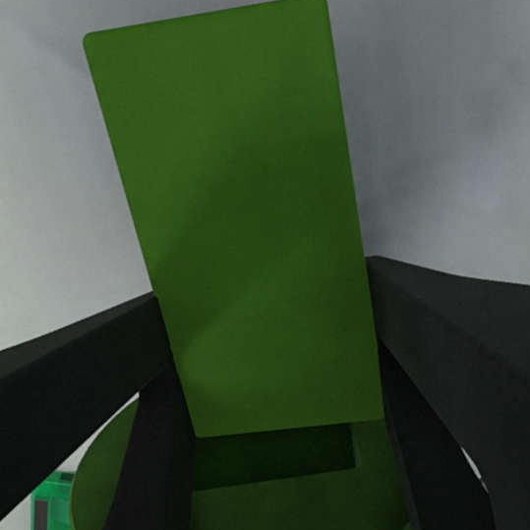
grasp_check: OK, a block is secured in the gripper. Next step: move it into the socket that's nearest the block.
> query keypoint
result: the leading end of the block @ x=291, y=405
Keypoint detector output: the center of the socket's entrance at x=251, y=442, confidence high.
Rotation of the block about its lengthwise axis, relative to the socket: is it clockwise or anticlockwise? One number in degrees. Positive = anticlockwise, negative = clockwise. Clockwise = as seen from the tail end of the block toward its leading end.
-3
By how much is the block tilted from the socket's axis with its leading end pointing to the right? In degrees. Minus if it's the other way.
-1
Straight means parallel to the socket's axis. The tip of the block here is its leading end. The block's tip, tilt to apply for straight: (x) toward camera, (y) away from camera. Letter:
y
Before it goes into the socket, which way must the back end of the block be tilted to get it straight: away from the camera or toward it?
The back end must be tilted 5° toward the camera.
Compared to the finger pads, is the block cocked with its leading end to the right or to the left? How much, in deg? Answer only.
left, 1°
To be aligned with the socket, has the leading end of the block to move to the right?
no
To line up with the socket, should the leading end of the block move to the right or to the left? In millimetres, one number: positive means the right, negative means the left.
-8.1
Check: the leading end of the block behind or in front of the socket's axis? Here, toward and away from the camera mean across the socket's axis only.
in front
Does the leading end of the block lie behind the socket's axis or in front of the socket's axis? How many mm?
in front, 3.4 mm
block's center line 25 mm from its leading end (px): x=268, y=263
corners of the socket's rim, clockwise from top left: x=158, y=422, x=346, y=394, x=362, y=467, x=139, y=499
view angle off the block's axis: 59°
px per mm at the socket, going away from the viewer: 3.5
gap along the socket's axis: 8.8 mm
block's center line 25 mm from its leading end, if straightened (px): x=266, y=268
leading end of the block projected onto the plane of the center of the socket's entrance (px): x=298, y=445
